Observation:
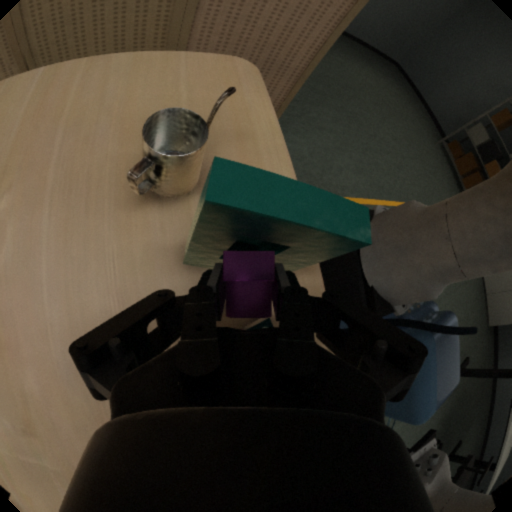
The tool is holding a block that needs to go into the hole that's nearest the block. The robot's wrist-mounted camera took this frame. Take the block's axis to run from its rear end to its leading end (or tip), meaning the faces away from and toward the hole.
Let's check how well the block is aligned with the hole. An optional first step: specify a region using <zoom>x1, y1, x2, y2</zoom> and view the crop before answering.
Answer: <zoom>170, 180, 340, 350</zoom>
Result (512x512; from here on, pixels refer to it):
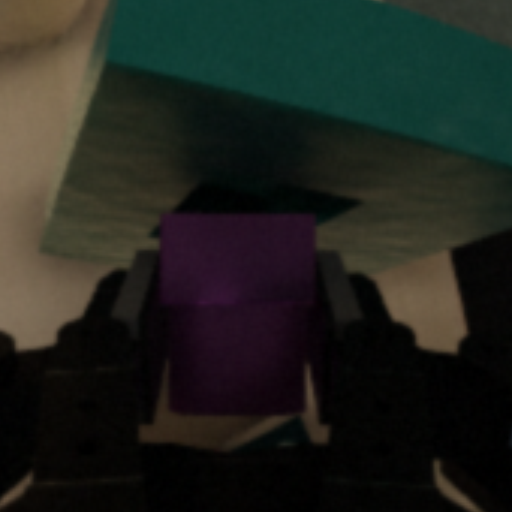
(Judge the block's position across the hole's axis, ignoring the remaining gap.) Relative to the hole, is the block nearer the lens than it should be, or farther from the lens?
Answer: Nearer
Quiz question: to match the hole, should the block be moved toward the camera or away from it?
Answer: Away from it
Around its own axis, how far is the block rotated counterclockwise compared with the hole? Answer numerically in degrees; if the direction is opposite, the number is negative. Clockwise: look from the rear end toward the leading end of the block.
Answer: 19
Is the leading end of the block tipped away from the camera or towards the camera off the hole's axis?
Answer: towards
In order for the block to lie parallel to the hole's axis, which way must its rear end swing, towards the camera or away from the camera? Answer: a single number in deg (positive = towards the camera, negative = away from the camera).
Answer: 5
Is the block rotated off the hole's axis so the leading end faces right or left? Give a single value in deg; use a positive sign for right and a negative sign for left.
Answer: -6
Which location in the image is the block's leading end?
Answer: (238, 238)
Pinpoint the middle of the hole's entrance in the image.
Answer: (240, 221)
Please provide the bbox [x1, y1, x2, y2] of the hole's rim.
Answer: [146, 169, 365, 256]
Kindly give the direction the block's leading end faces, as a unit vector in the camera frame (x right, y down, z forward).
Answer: [0.00, -0.99, 0.17]
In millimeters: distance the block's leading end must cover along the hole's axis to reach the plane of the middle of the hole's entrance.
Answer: 7.7 mm
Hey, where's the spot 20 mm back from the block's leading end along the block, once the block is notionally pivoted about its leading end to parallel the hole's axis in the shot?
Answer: (229, 321)
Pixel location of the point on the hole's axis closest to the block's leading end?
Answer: (237, 250)
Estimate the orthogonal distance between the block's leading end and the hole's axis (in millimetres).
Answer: 12.3 mm
